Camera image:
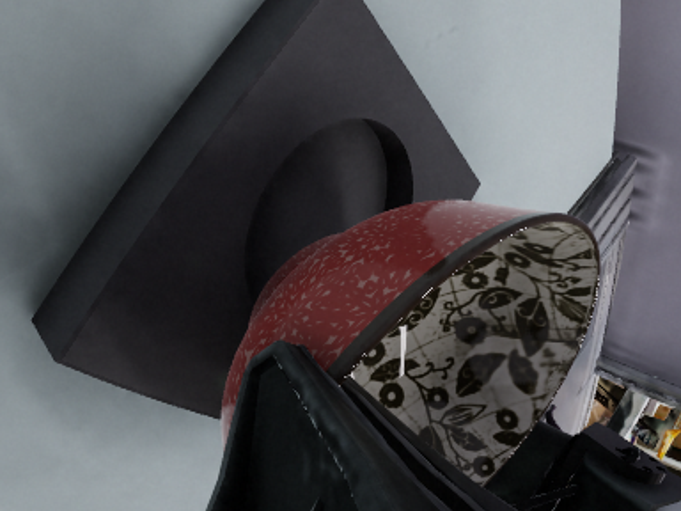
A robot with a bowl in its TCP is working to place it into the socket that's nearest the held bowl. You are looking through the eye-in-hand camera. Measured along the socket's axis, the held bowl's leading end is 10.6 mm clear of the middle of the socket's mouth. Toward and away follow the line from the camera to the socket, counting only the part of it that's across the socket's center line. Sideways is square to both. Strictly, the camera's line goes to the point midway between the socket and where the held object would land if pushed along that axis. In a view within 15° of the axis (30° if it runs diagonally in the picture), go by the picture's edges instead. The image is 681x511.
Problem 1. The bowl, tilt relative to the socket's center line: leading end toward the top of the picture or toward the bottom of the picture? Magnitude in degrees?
Up, 8°
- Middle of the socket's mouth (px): [339, 229]
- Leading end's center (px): [322, 307]
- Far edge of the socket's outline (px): [391, 265]
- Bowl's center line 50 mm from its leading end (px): [439, 407]
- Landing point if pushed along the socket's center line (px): [300, 292]
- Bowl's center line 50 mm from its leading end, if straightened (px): [456, 387]
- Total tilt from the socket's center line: 8°
